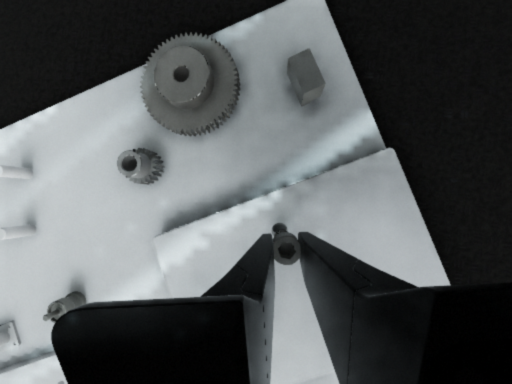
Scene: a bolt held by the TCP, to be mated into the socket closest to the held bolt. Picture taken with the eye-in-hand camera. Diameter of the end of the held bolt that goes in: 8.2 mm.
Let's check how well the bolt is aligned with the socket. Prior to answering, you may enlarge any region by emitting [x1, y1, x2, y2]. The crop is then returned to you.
[230, 190, 330, 290]
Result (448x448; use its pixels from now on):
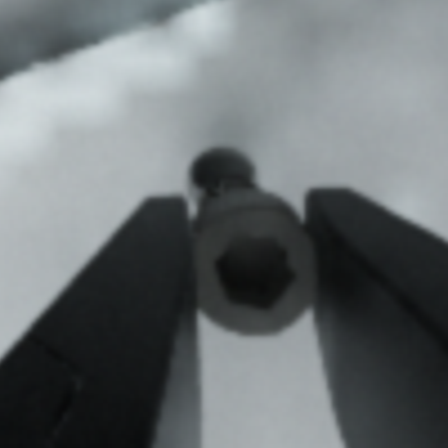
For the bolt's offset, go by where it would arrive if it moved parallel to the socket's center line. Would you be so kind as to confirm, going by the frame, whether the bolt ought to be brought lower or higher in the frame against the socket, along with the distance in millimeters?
Higher, 2.0 mm
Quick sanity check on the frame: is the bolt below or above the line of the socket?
Below
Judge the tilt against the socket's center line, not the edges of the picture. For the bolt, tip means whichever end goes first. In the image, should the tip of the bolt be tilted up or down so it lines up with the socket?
down
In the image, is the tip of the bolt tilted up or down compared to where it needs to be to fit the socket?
up
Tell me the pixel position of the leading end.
(230, 206)
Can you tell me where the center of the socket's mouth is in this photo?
(222, 182)
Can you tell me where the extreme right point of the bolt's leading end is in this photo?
(265, 206)
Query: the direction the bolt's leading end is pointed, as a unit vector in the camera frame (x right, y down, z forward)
[0.03, -0.03, 1.00]
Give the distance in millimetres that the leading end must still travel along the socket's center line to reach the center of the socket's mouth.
Unclear from nearly end-on: roughly 2 to 17 mm. A side view would settle it.
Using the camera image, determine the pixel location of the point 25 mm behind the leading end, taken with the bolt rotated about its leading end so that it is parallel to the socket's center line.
(231, 247)
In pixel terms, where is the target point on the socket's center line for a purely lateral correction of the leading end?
(222, 190)
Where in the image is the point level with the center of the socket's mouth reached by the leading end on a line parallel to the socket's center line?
(230, 197)
